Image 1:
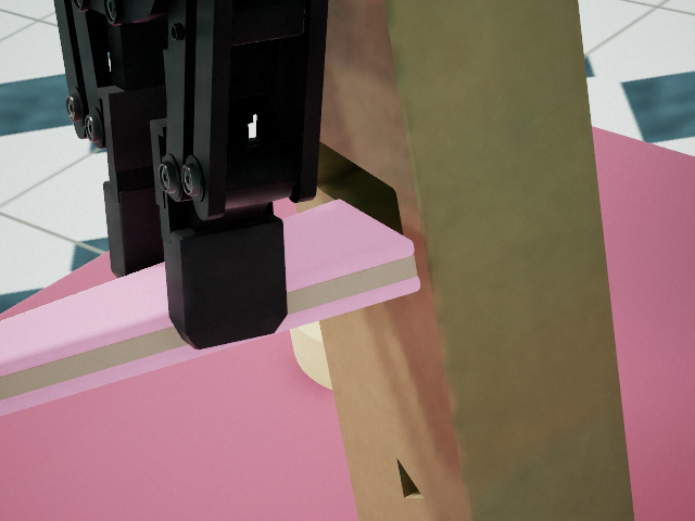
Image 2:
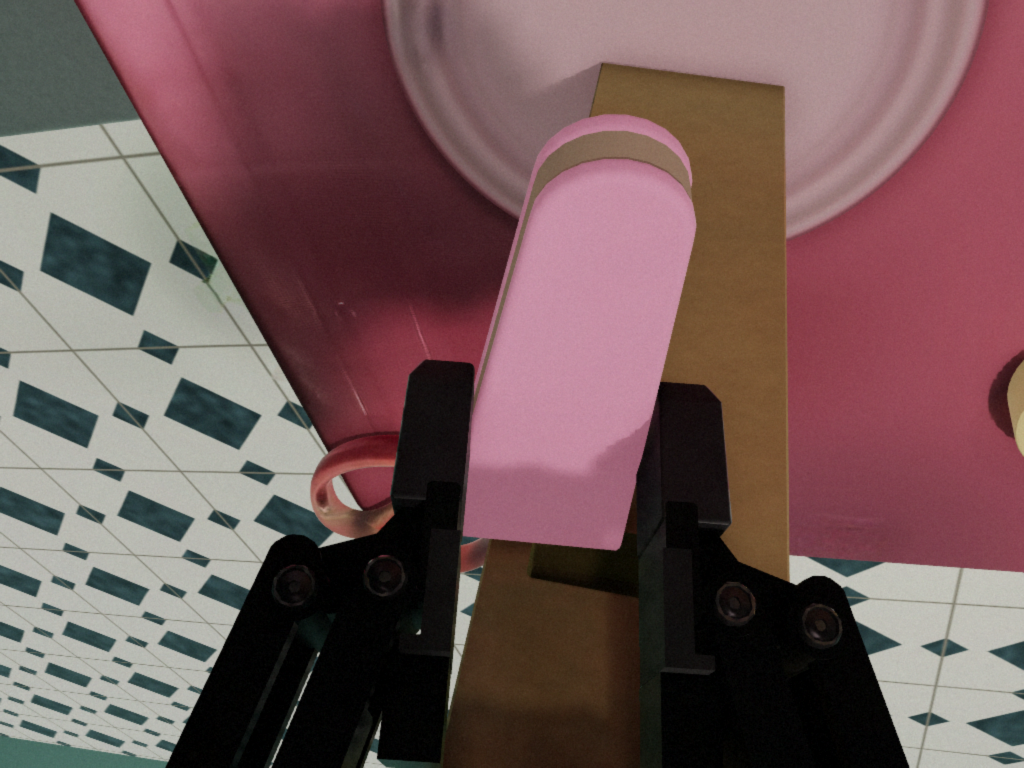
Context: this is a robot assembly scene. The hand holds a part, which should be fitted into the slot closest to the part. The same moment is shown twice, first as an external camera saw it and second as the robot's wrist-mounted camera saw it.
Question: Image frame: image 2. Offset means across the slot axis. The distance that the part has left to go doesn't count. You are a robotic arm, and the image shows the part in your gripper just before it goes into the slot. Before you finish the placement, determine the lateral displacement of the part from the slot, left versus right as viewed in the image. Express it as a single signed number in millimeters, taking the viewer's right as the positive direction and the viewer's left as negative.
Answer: -16.9 mm

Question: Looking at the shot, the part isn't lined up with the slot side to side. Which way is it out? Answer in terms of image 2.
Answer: Left

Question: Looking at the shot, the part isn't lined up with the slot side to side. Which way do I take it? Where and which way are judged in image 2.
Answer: Right

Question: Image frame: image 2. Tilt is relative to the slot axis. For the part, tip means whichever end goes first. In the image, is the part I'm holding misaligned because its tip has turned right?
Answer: No

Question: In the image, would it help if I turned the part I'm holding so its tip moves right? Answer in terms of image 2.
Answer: Yes

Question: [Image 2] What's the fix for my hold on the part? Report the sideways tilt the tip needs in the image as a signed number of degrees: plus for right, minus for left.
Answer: 5°

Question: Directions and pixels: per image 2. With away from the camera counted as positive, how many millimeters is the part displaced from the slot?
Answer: 2.1 mm

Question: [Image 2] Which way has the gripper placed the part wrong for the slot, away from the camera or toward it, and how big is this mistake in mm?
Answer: Away from the camera, 2.1 mm.

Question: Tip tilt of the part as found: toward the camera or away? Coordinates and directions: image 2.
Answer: As found, the tip is tilted 3° away from the camera.

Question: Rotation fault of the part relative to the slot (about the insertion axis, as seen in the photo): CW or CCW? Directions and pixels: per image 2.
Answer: CCW

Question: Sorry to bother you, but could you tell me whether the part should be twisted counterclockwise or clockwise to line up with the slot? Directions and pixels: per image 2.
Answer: Clockwise

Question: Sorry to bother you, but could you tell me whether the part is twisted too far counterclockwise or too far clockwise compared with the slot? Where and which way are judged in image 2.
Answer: Counterclockwise
